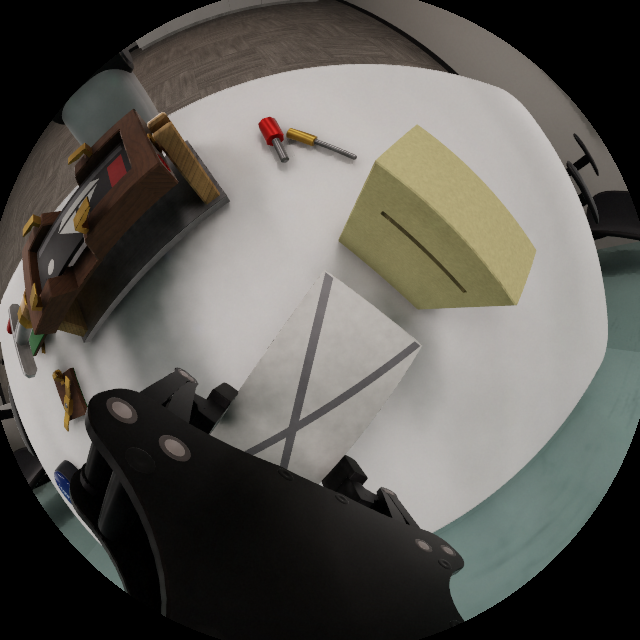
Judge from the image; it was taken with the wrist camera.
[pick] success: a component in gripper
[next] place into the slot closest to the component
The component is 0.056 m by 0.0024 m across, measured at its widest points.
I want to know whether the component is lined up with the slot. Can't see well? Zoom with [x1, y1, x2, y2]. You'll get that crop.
[210, 200, 560, 550]
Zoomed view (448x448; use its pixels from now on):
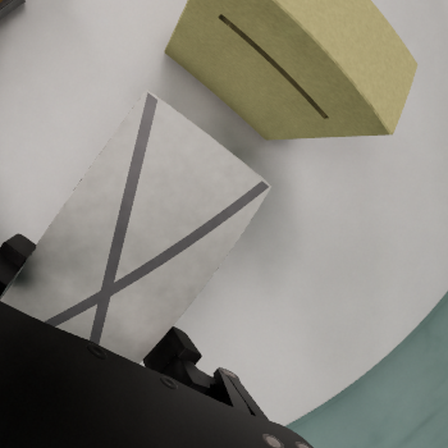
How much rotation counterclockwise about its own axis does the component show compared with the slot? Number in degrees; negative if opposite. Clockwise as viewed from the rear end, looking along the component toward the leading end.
-1
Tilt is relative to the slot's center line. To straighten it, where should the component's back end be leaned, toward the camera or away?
It should be leaned away from the camera.
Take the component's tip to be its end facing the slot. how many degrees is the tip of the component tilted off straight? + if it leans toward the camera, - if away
-3°
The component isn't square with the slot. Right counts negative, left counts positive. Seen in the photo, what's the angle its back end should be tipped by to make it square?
4°
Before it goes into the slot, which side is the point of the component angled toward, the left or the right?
It's angled toward the left.
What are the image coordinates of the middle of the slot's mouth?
(277, 67)
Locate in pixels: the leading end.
(213, 139)
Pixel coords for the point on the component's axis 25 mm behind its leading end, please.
(171, 201)
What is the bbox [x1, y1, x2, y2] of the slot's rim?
[217, 13, 329, 118]
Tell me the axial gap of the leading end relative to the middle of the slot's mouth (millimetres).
37.2
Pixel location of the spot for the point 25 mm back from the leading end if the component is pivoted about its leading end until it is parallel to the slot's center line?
(167, 198)
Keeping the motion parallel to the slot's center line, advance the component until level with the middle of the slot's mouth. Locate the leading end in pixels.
(270, 61)
